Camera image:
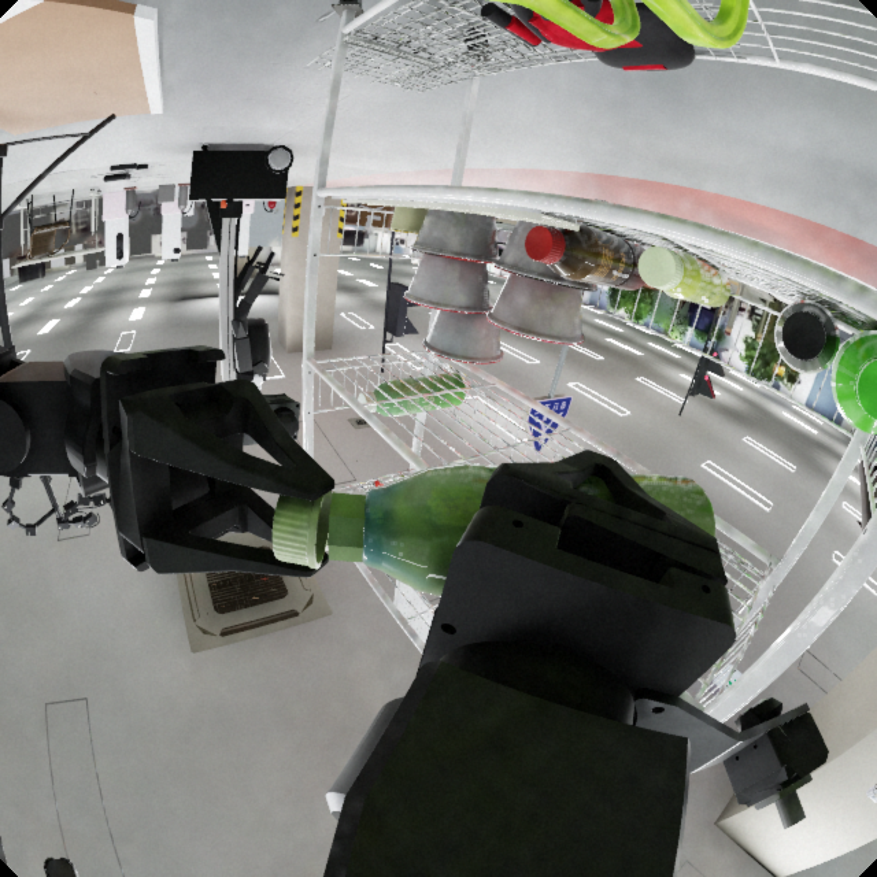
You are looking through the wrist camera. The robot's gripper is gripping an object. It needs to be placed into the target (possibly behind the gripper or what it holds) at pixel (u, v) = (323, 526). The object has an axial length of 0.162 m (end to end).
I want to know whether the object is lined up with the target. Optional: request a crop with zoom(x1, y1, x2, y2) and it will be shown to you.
zoom(300, 400, 500, 600)
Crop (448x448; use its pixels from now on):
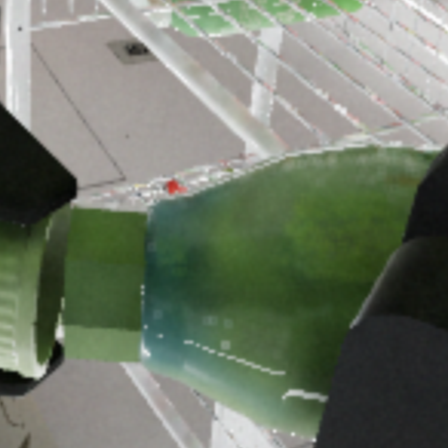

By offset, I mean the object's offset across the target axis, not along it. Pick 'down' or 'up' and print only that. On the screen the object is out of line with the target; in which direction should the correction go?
down

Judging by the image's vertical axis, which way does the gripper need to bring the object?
Down

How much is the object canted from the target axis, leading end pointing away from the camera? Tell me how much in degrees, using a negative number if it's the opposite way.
-4

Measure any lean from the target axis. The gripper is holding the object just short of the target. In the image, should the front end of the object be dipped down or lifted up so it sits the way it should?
up

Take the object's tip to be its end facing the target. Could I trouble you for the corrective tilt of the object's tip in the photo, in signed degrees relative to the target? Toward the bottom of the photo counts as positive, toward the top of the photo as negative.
-4°

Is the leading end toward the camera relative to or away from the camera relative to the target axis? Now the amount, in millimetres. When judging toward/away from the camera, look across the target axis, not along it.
Can't tell exactly from this view: probably between 14 mm toward and 0 mm. I'd look again from closer, or from another side.

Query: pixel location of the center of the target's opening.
(51, 283)

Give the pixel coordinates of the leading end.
(70, 277)

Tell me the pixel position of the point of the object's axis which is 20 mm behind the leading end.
(189, 285)

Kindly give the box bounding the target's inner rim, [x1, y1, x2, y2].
[33, 201, 68, 366]

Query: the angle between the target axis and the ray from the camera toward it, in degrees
80°

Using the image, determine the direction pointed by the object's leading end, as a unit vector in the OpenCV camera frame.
[-0.98, -0.08, -0.16]

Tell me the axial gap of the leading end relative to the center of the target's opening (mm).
3 mm

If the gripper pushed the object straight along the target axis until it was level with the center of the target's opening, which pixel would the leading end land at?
(51, 274)

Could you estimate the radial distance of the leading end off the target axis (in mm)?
2 mm
